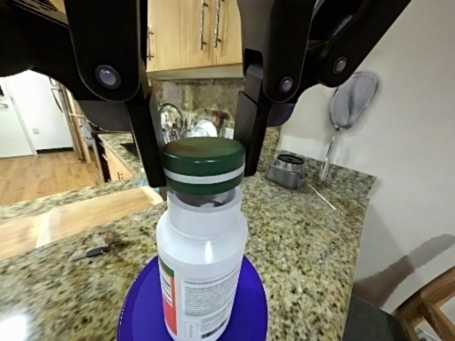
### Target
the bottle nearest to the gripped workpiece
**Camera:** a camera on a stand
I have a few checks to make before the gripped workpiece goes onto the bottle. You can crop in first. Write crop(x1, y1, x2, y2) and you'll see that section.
crop(90, 90, 260, 260)
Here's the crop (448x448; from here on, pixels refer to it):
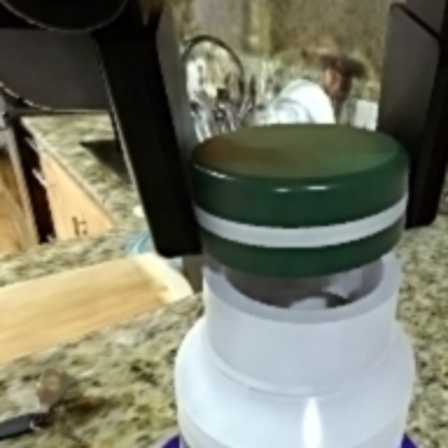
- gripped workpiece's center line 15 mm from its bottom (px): (301, 145)
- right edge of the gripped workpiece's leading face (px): (402, 219)
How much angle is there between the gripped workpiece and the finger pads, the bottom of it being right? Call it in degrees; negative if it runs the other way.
0
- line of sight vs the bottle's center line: 59 deg
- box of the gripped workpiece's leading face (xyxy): [198, 185, 404, 277]
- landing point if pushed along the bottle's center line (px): (302, 255)
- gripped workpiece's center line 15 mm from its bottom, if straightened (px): (308, 145)
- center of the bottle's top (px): (305, 260)
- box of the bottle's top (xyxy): [201, 219, 401, 322]
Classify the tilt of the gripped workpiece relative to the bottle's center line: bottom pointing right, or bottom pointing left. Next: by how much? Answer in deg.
right, 5 deg
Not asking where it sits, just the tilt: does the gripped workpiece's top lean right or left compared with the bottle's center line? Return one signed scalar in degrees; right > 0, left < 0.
-5
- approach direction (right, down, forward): [-0.11, 0.91, 0.40]
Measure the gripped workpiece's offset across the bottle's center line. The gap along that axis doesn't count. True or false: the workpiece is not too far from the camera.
False
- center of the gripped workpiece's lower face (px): (304, 221)
